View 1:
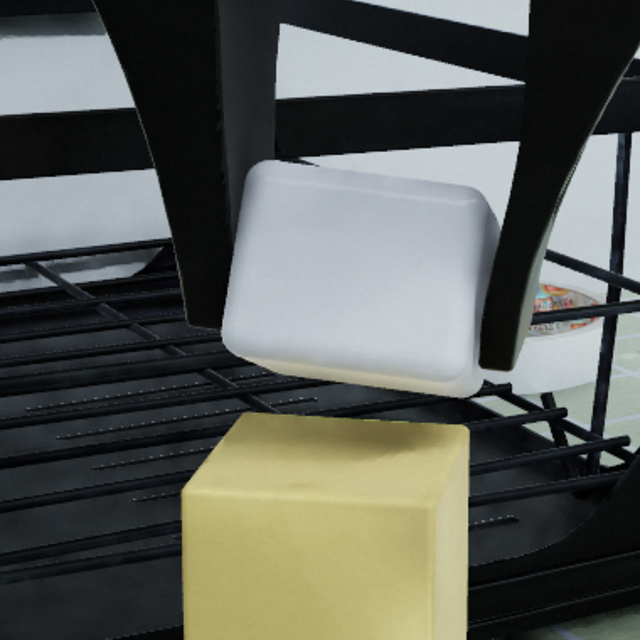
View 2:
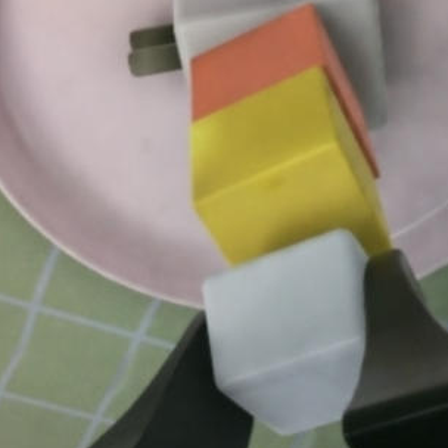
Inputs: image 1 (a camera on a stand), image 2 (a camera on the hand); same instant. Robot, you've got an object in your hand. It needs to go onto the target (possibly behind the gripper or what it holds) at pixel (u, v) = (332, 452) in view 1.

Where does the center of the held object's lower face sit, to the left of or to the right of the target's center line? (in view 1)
Right
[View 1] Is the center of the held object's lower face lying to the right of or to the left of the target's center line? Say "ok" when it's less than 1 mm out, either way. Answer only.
Right
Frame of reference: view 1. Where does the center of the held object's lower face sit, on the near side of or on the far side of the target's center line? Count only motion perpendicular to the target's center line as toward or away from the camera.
Far side
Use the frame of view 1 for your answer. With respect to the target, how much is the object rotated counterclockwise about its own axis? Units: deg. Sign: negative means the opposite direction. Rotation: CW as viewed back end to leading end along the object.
+0.6
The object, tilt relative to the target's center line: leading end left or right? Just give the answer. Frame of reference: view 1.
Left
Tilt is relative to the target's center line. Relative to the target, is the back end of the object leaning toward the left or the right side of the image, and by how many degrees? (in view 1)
Toward the right side, 8.4 degrees
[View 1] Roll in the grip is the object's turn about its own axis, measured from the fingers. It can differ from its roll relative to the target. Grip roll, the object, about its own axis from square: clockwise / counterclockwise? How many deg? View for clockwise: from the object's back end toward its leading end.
0.1° counterclockwise
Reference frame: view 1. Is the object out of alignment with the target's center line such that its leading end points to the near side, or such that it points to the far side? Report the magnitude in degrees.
20.1° to the near side
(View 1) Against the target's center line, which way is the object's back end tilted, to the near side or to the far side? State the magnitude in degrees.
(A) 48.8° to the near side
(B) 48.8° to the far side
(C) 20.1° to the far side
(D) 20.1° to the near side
C
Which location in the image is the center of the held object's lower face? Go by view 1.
(356, 378)
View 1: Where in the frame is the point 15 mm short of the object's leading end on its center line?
(371, 273)
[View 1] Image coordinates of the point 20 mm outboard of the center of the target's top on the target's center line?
(331, 313)
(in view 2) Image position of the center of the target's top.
(296, 233)
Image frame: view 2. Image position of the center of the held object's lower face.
(301, 281)
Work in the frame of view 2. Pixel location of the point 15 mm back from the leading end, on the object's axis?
(312, 344)
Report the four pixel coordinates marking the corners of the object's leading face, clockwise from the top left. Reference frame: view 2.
(198, 273), (345, 220), (394, 289), (263, 333)
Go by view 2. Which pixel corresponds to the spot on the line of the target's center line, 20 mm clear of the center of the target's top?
(305, 291)
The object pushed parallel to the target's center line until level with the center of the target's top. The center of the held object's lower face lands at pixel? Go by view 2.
(297, 255)
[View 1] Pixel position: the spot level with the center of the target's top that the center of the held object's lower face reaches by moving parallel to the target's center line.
(356, 441)
